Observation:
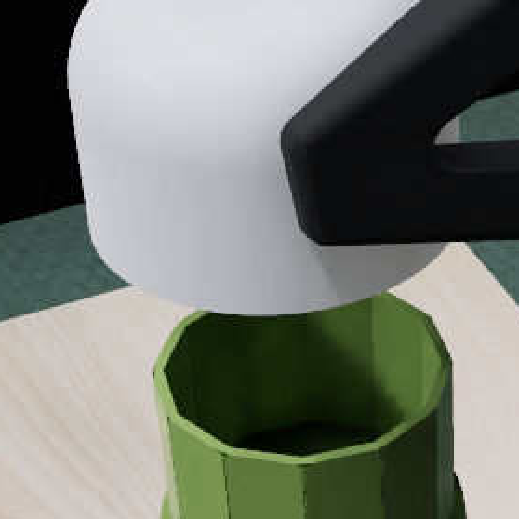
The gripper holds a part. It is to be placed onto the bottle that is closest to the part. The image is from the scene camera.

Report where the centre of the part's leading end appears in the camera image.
(276,210)

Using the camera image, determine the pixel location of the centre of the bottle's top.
(303,364)

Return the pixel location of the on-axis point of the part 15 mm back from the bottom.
(267,97)

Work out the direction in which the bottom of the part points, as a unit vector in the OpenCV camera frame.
[-0.02, 0.78, 0.62]

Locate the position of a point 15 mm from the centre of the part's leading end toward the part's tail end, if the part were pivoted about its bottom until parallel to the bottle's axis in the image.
(269,101)

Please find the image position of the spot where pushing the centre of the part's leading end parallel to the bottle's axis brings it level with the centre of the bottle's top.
(287,370)

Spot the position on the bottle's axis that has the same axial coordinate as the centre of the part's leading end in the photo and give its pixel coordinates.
(293,205)

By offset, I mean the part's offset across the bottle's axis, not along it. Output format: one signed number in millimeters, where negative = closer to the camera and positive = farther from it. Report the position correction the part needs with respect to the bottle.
1.0

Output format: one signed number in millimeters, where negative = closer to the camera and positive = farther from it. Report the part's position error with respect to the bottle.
-1.0

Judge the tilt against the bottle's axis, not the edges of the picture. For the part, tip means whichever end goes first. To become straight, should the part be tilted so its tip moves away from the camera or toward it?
It should be tilted so its tip moves away from the camera.

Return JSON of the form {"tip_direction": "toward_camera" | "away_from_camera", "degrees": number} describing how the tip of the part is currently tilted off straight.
{"tip_direction": "toward_camera", "degrees": 3}
